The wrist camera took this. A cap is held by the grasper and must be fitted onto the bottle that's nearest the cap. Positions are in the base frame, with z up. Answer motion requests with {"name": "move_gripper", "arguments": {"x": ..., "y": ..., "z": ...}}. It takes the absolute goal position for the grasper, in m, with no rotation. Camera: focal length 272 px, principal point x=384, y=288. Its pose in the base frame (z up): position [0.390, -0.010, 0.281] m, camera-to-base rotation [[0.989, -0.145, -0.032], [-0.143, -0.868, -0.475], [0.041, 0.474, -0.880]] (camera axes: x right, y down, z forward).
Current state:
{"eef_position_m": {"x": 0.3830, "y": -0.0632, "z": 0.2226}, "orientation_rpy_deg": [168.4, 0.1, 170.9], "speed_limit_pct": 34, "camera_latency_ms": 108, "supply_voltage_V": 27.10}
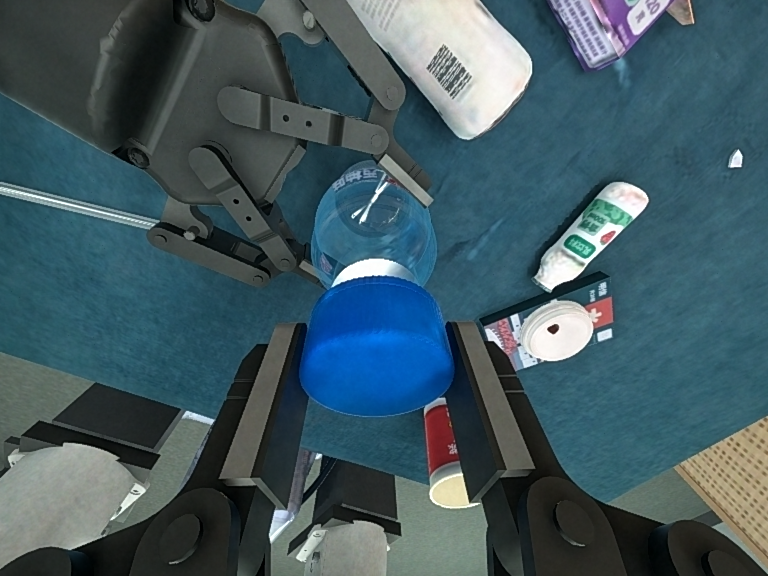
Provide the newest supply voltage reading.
27.10 V
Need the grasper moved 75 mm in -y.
{"name": "move_gripper", "arguments": {"x": 0.3830, "y": -0.1382, "z": 0.2226}}
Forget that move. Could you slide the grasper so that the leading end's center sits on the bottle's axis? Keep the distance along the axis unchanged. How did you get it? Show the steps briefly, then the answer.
Now at {"x": 0.3830, "y": -0.0632, "z": 0.2226}
Move by {"x": 0.0001, "y": -0.0003, "z": 0.0000}
x: 0.3830 + 0.0001 = 0.3831
y: -0.0632 - 0.0003 = -0.0635
z: 0.2226 + 0.0000 = 0.2226
So: {"name": "move_gripper", "arguments": {"x": 0.3831, "y": -0.0635, "z": 0.2226}}
